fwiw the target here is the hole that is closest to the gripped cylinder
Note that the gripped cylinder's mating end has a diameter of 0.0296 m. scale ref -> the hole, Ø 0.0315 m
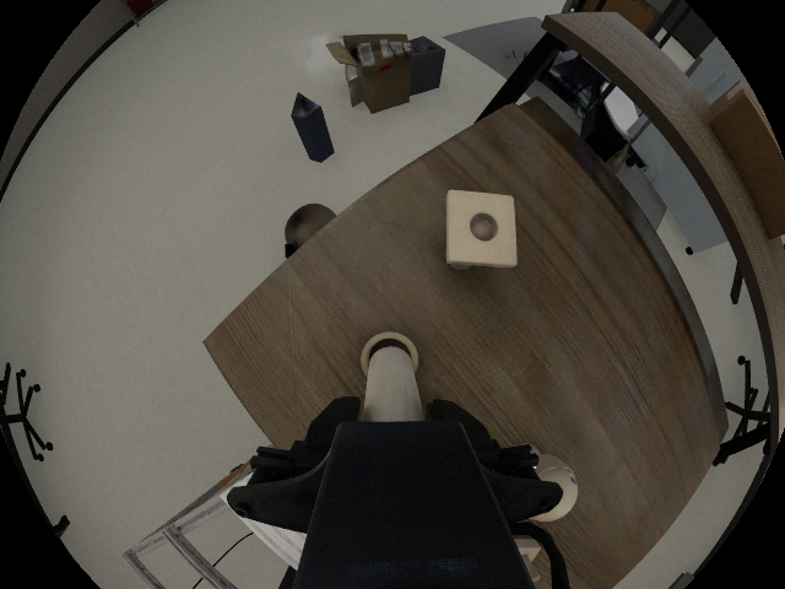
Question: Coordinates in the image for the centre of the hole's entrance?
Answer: (389, 360)
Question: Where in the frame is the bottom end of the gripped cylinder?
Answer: (390, 366)
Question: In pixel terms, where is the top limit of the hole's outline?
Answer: (389, 337)
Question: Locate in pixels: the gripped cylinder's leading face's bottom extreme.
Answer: (390, 385)
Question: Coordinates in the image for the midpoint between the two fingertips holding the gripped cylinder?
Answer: (393, 416)
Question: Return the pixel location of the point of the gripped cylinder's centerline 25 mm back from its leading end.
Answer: (392, 382)
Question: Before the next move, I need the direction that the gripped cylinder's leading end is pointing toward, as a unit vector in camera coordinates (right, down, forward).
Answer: [-0.05, -0.17, 0.98]
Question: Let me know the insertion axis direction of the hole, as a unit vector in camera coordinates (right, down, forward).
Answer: [0.00, 0.15, 0.99]
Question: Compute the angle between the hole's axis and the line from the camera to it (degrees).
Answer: 5 degrees
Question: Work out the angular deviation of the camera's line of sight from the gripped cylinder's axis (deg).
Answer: 24 degrees
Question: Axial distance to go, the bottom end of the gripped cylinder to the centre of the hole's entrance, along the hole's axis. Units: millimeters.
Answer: Hard to tell when looking along the axis: about 3 to 25 mm. A look from the side would help.
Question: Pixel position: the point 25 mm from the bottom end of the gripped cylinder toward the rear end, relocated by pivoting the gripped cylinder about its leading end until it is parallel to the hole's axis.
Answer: (390, 370)
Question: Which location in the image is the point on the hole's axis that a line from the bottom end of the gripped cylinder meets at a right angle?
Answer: (389, 361)
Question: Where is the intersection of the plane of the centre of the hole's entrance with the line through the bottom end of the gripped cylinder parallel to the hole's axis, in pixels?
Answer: (390, 365)
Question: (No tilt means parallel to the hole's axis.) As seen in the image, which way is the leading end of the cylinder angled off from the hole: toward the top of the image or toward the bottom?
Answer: top
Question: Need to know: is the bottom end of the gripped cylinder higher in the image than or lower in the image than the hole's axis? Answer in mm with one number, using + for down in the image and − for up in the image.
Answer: 3
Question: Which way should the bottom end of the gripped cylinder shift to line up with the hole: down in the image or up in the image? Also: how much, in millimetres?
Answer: Up, 3 mm
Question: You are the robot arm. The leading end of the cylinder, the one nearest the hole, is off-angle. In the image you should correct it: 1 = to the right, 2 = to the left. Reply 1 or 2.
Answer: 1
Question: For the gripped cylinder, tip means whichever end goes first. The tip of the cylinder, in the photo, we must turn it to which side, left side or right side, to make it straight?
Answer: right
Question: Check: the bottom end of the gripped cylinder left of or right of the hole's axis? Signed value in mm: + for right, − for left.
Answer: 1
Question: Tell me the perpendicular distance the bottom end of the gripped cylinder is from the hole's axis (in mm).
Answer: 3 mm
